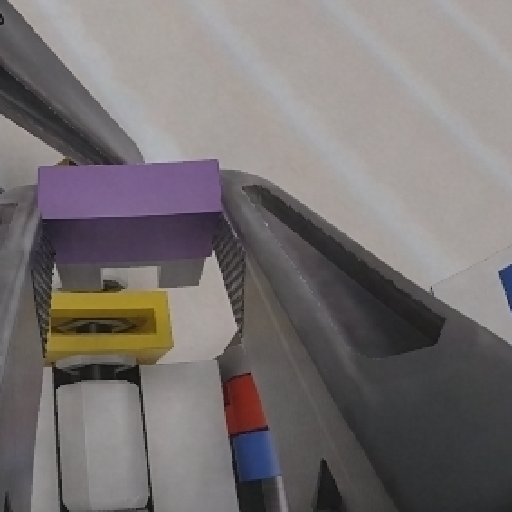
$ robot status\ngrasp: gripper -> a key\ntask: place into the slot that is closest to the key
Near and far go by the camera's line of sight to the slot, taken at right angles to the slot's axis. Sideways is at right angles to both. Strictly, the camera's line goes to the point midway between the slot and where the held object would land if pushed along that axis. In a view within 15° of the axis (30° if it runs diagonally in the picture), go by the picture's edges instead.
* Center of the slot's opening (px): (103, 322)
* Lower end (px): (130, 285)
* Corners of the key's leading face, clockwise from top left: (68, 280), (191, 275), (193, 288), (68, 293)
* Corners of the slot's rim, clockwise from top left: (49, 309), (154, 308), (157, 333), (50, 335)
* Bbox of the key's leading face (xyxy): [68, 275, 193, 293]
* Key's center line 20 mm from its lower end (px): (130, 248)
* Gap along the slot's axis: 38.6 mm
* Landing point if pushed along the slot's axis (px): (97, 334)
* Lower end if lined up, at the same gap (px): (137, 269)
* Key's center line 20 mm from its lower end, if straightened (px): (155, 246)
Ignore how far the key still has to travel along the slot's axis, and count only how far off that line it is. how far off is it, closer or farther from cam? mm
closer, 3.4 mm
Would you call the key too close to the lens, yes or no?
Yes
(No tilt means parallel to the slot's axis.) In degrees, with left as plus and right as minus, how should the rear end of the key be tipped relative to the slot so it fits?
-9.2°
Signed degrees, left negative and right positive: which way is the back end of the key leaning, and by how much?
-9.2°
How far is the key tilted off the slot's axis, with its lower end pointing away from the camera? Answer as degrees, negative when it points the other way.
6.7
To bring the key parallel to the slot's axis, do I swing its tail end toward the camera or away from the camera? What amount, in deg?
Away, 6.7 deg
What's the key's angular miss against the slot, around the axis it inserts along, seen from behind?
2.3 degrees clockwise
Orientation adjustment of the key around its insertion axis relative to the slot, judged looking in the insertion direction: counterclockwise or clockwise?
counterclockwise
